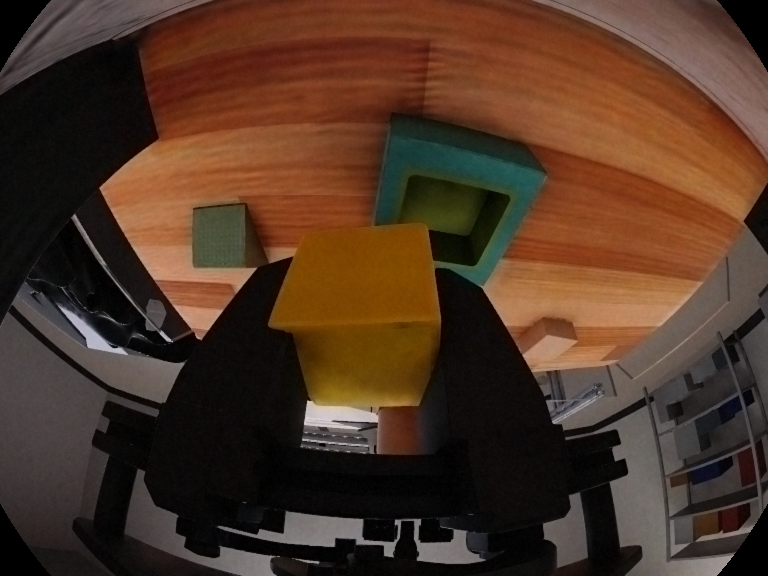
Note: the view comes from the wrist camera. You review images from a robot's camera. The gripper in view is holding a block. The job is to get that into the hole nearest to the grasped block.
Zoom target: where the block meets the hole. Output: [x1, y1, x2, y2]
[180, 80, 580, 480]
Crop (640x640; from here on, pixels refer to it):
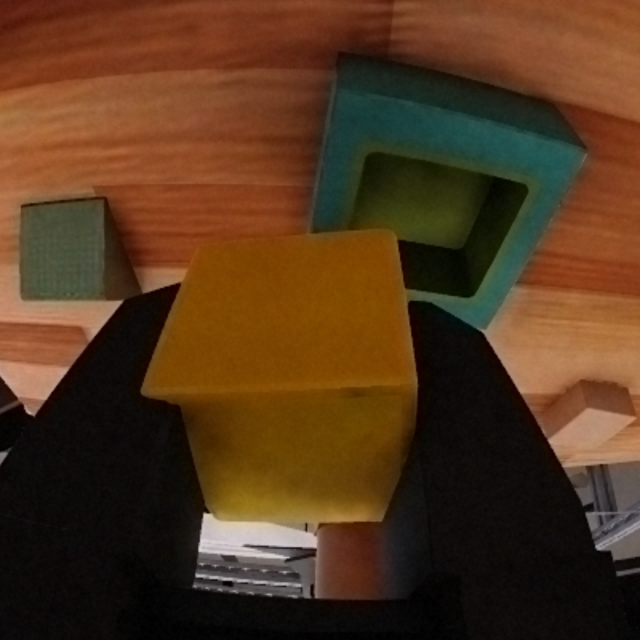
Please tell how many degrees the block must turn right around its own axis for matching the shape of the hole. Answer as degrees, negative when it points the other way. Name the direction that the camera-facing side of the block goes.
+16
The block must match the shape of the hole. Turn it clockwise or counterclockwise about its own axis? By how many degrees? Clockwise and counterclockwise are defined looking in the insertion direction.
16 deg clockwise
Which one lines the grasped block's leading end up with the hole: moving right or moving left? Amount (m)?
0.0227 m right
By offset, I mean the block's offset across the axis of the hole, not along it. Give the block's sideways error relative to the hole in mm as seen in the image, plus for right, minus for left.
-22.7 mm
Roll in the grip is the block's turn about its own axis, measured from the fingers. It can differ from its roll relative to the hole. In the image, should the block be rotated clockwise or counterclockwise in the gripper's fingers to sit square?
clockwise
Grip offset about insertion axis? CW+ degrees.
-11°
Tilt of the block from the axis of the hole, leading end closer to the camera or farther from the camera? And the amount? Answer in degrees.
8 deg farther
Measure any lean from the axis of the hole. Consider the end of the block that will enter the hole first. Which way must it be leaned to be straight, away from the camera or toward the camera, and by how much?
Toward the camera, 8°
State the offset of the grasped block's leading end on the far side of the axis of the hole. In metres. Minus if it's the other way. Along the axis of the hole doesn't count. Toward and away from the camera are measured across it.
-0.0082
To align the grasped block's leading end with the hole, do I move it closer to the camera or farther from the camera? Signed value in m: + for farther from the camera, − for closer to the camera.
+0.0082
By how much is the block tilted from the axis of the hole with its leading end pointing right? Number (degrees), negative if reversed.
-1
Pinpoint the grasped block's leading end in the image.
(306, 312)
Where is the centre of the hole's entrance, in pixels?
(428, 233)
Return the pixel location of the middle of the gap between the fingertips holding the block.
(301, 346)
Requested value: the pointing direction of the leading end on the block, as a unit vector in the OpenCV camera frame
[0.03, -0.68, 0.73]
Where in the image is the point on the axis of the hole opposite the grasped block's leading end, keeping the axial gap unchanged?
(445, 338)
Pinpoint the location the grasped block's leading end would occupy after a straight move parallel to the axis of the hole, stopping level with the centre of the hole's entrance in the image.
(315, 207)
